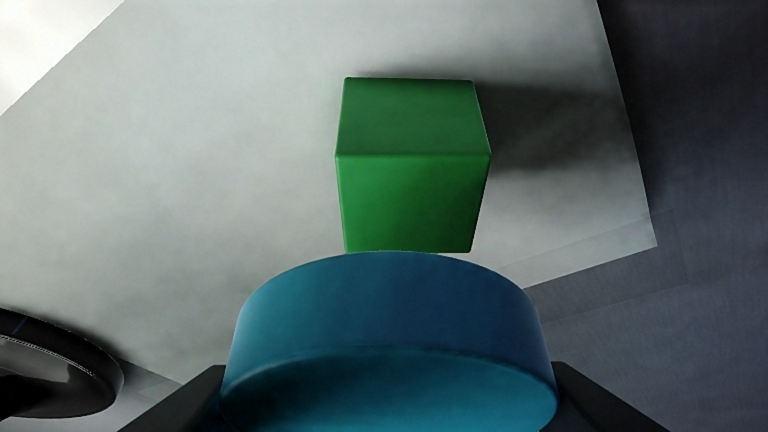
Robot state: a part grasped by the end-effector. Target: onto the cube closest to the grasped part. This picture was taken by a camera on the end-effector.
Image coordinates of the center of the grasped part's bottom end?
(388, 336)

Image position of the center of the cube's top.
(410, 211)

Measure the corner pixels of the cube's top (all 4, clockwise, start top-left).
(332, 154), (495, 154), (471, 255), (343, 255)

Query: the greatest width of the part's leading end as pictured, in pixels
298

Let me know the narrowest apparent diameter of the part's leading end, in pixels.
142

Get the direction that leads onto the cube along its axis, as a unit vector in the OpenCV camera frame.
[0.00, -0.73, 0.68]

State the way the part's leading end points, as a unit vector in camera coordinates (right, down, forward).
[0.00, -0.75, 0.67]

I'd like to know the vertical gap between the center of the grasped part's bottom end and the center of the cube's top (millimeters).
20

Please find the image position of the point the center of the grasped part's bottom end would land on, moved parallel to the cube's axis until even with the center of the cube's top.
(387, 248)

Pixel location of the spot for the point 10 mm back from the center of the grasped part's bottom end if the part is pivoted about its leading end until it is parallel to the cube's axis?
(388, 393)

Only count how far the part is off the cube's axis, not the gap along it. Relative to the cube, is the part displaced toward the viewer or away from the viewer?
Away from the viewer

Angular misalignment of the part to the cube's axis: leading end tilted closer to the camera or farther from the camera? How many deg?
1° closer
